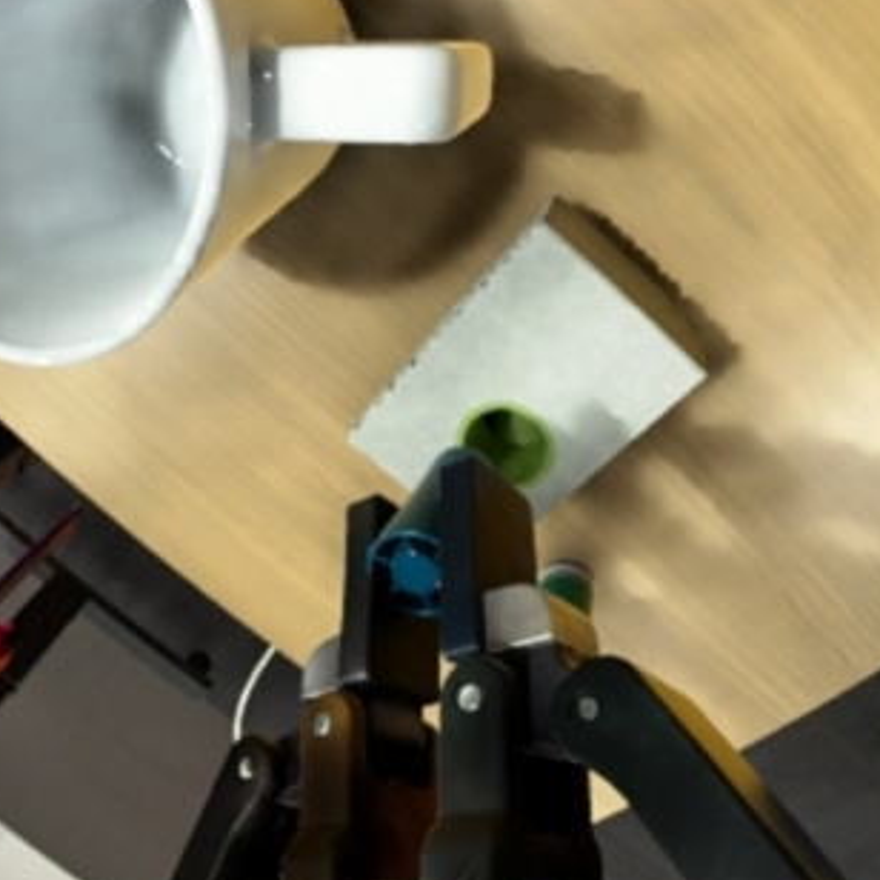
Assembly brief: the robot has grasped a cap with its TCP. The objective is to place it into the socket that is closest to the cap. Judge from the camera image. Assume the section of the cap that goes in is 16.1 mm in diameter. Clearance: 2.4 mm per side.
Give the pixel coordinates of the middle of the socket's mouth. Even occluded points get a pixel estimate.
(505,447)
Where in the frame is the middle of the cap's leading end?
(464,474)
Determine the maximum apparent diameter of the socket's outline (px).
87
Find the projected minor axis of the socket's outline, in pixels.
74
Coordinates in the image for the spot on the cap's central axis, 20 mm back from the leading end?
(438,527)
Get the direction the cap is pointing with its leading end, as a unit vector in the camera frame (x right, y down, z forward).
[0.24, -0.51, 0.82]
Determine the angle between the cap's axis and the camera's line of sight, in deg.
33
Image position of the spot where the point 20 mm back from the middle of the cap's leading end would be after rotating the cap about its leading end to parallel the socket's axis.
(440,528)
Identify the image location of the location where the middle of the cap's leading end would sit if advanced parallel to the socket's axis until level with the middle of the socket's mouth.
(487,420)
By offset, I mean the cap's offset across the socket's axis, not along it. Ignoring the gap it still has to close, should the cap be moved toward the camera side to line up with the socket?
No
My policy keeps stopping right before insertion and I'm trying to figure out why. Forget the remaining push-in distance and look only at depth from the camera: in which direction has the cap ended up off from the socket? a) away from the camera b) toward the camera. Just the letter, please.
b
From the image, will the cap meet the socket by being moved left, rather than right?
No
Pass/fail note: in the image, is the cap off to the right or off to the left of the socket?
Off to the left
